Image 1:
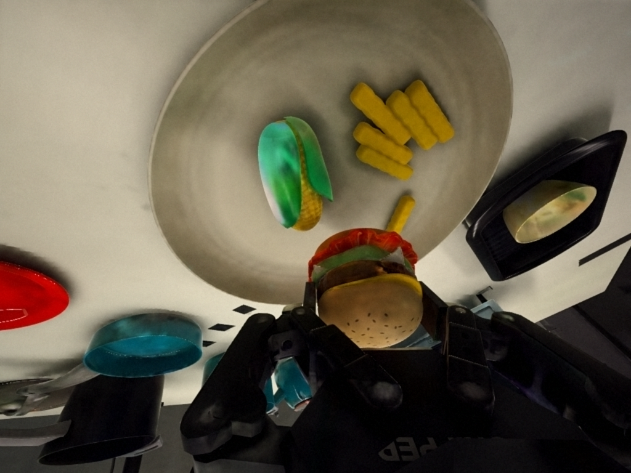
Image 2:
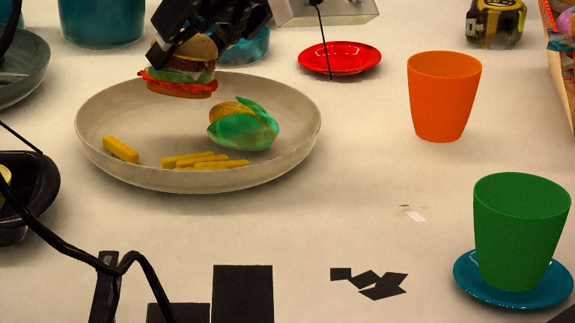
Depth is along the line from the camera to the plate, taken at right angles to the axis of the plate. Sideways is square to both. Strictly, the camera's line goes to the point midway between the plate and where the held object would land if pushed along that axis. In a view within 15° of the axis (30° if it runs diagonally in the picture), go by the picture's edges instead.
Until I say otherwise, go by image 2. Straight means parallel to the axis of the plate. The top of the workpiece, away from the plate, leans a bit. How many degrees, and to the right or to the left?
8° to the right
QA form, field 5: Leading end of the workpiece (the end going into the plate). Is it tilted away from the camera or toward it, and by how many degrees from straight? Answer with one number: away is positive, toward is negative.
-12°
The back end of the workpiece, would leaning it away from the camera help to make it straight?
No
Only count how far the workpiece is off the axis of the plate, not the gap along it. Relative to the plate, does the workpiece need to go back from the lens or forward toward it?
Forward toward the lens, 13.9 mm.
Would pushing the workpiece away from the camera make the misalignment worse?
Yes
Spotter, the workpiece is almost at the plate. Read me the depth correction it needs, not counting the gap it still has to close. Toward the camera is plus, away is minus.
+13.9 mm
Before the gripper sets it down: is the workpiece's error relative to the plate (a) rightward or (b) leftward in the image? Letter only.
b
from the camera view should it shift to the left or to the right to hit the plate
to the right
